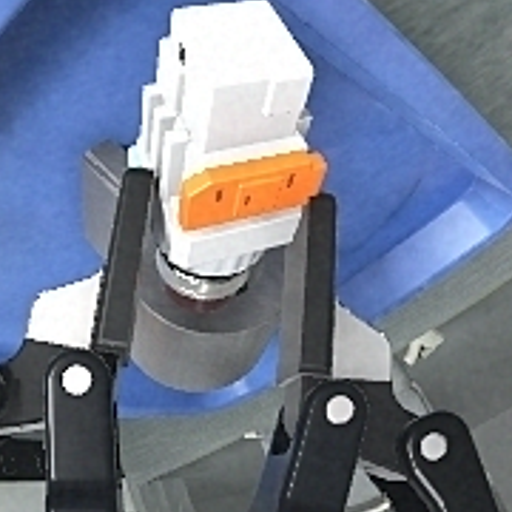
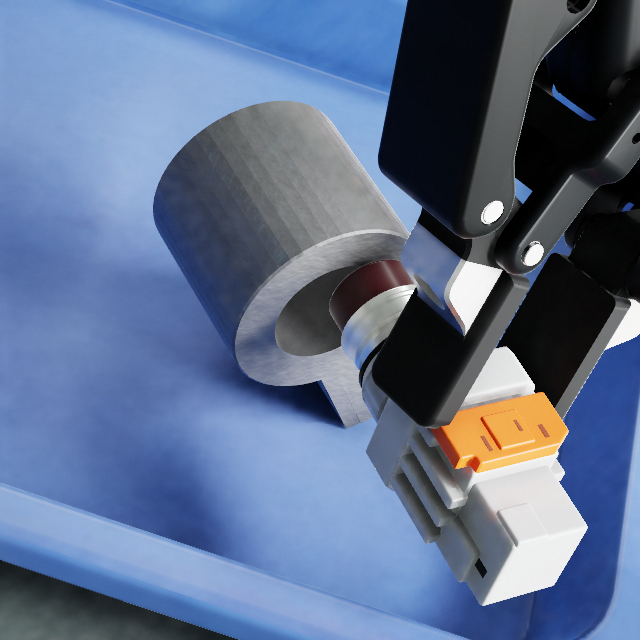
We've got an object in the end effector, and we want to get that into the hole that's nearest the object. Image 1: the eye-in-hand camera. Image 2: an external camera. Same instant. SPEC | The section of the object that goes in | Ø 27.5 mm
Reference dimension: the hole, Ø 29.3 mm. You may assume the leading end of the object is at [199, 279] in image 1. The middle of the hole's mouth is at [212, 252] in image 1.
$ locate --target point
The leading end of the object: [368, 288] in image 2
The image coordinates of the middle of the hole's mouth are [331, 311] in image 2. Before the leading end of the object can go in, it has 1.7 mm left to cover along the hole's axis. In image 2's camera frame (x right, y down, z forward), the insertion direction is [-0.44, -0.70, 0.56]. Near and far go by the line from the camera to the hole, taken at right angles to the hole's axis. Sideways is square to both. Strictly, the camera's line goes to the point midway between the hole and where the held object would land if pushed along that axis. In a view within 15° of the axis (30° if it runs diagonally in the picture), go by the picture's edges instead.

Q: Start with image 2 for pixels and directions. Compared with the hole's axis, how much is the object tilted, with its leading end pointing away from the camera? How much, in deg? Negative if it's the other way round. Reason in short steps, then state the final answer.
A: Leading end at [368, 288]
50 mm back along its center line: [470, 453]
If it were straight, that would be at [473, 447]
The difference has a component of 3.7 px further from the camera
At about 2.22 px/mm, that's 3.7 / 2.22 = 1.7 mm
Its back end leans asin(1.7 / 50) = 2° that way, so its leading end points nearer to the camera
=> -2
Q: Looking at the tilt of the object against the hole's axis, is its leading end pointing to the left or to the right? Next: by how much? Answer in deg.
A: Right, 1 degree
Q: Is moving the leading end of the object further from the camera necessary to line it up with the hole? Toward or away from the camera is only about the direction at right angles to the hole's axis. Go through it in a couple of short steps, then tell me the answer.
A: Image 2: leading end at [368, 288], hole at [331, 311]
Image 1: leading end at [199, 279], hole at [212, 252]
Let g be the gap along the axis, d the offset away from image 2's camera, and s the offset to the right in image 2
s ≈ 10.0 mm
In image 2 it looks 0.0 mm out along the axis: 0.83 g + 0.56 d - 0.01 s = 0.0
In image 1 it looks -1.6 mm across the axis (right is positive): -0.93 d - 0.38 s = -1.6
Solving: g = 1.7 mm, d = -2.4 mm
=> Yes
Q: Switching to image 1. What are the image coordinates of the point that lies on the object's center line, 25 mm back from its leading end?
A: [210, 225]
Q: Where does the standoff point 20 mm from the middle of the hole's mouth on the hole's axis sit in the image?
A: [222, 212]
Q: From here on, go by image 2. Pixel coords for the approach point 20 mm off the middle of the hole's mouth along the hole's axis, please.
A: [371, 373]
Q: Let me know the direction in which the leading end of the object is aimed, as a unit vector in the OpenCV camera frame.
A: [-0.43, -0.73, 0.54]
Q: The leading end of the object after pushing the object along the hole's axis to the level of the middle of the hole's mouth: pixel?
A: [364, 283]
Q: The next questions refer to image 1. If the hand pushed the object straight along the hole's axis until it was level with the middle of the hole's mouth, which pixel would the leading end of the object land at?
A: [199, 282]
